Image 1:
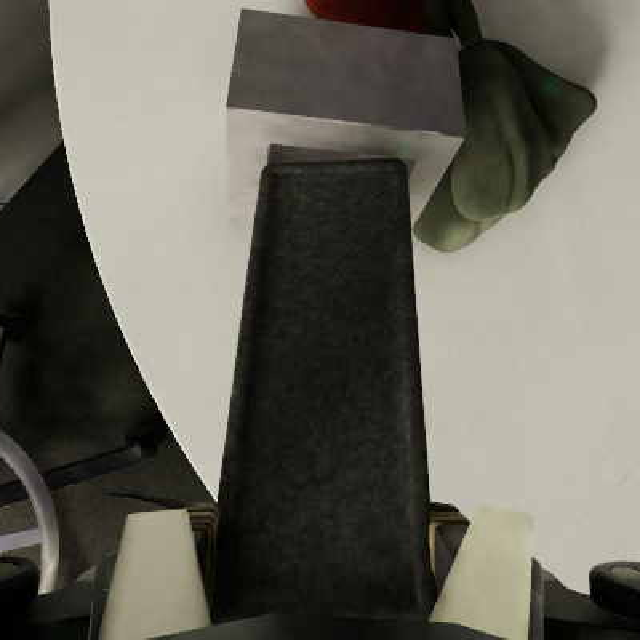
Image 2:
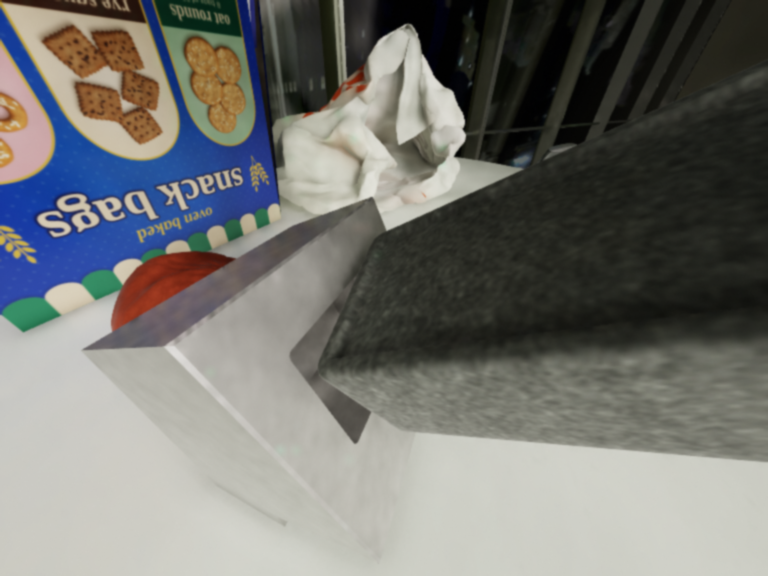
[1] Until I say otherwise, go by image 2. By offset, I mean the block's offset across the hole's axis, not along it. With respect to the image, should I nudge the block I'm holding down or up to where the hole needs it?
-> down
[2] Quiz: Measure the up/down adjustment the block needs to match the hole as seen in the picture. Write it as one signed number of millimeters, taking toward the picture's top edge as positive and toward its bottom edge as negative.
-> -2.6 mm
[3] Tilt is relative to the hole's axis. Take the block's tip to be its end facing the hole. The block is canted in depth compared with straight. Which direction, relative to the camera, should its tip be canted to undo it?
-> Toward the camera
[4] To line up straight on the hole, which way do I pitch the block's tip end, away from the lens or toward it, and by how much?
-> Toward the lens, 6°
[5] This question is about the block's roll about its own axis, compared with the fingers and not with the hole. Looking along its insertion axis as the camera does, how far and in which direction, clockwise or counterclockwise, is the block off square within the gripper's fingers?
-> It's 6° counterclockwise off square in the fingers.
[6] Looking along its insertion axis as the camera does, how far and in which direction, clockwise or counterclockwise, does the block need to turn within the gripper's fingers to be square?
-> It needs to turn 6° clockwise in the fingers.
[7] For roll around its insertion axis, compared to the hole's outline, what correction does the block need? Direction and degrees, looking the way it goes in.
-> Clockwise 14°
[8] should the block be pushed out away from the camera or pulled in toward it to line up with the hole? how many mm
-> pushed out away from the camera, 2.1 mm
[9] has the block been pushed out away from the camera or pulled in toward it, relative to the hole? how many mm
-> pulled in toward the camera, 2.1 mm
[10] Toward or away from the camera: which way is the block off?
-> Toward the camera
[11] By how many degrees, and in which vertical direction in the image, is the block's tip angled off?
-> 5° down
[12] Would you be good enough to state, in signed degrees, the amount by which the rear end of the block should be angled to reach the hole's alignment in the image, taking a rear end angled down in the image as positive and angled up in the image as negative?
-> +5°
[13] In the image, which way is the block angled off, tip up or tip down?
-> Tip down
